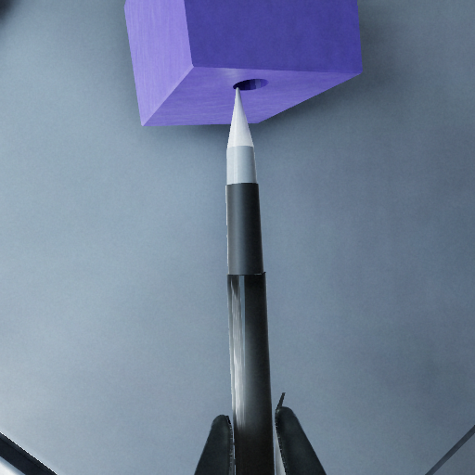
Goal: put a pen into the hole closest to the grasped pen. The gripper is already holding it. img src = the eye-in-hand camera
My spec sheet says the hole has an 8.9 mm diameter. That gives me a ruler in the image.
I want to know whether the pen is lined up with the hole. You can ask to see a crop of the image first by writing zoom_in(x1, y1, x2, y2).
zoom_in(150, 60, 300, 210)
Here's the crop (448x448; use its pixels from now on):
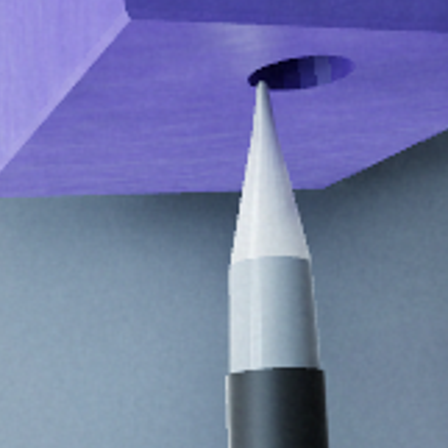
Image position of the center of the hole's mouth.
(301, 73)
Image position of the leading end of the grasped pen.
(262, 83)
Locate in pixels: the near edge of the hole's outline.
(300, 56)
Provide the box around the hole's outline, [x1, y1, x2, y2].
[247, 55, 355, 90]
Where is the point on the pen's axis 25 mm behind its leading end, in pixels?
(276, 386)
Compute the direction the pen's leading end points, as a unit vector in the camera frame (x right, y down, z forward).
[-0.04, -1.00, -0.02]
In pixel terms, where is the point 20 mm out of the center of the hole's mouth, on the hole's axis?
(328, 318)
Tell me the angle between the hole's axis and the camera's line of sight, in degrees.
74 degrees
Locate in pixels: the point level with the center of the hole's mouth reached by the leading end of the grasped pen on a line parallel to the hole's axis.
(262, 79)
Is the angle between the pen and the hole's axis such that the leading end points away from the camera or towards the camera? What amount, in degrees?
Away, 6 degrees
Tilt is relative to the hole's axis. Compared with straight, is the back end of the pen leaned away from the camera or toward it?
Toward the camera
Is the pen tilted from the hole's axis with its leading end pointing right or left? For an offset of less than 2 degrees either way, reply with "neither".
Right
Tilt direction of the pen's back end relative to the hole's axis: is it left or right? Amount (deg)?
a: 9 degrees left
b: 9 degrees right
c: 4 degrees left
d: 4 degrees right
c
